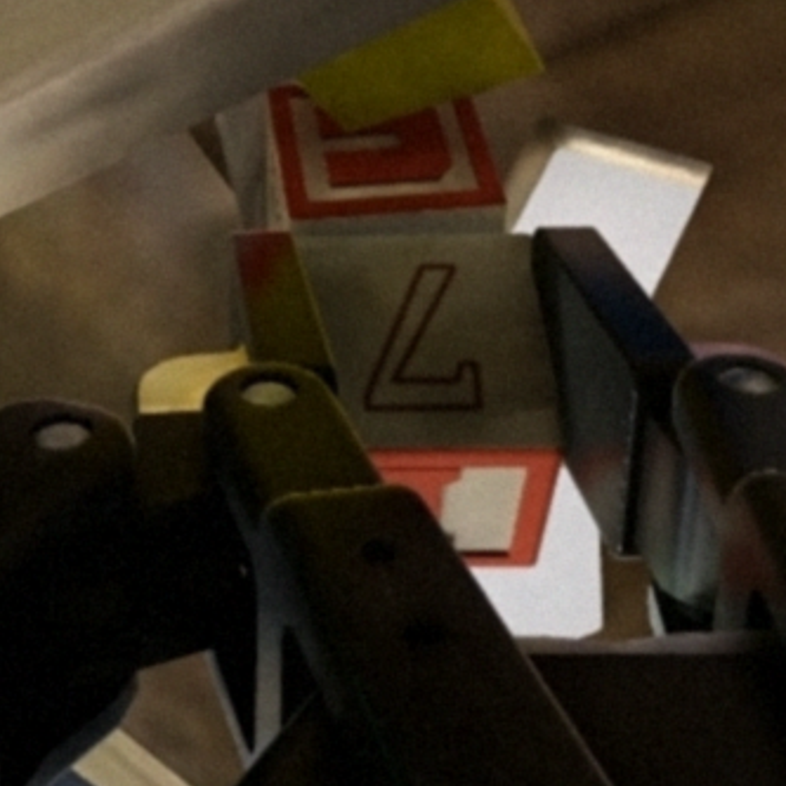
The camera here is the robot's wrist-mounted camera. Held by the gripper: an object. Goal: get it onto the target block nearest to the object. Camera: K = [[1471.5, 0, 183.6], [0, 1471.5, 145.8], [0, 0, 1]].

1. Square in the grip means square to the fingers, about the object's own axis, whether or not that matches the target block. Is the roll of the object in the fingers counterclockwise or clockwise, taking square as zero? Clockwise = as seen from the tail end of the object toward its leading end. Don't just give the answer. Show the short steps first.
Across its leading end, its midline runs from [289, 301] to [523, 298]
Square in the fingers, that would run from [289, 295] to [521, 304]
So it's rolled about 5° counterclockwise
Answer: counterclockwise
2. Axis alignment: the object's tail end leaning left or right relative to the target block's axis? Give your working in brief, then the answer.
Leading end at [405, 300]
20 mm back along its center line: [415, 437]
If it were straight, that would be at [434, 420]
The difference has a component of 22.9 px left
At about 8.39 px/mm, that's 22.9 / 8.39 = 2.7 mm
Its tail end leans asin(2.7 / 20) = 8° that way, so its leading end points right
Answer: left
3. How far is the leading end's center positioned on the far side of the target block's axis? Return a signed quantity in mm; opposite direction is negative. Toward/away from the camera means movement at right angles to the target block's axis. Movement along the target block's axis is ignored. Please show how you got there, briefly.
Leading end at [405, 300], target block at [394, 290]
Gap along the axis ≈ 11.4 mm
Pushed straight on, it lands at [390, 239]
Its miss has a component of 50.5 px towards the camera
Scale that way ≈ 5.13 px/mm
Offset = 50.5 / 5.13 = 9.8 mm
Answer: -9.8
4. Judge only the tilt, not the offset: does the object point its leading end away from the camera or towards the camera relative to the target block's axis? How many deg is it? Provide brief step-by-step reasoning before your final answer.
If it were straight, the object would be seen about 47° from end-on
It's seen about 56° from end-on
Its tail end leans 56 - 47 = 9° away from the camera, so its leading end points towards the camera
Answer: 9° towards
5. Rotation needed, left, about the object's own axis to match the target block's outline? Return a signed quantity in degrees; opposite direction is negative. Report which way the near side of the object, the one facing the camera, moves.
-2
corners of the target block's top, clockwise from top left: [286, 218], [511, 201], [491, 356], [287, 371]
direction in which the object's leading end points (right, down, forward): [0.04, -0.76, 0.65]
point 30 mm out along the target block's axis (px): [434, 462]
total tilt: 12°
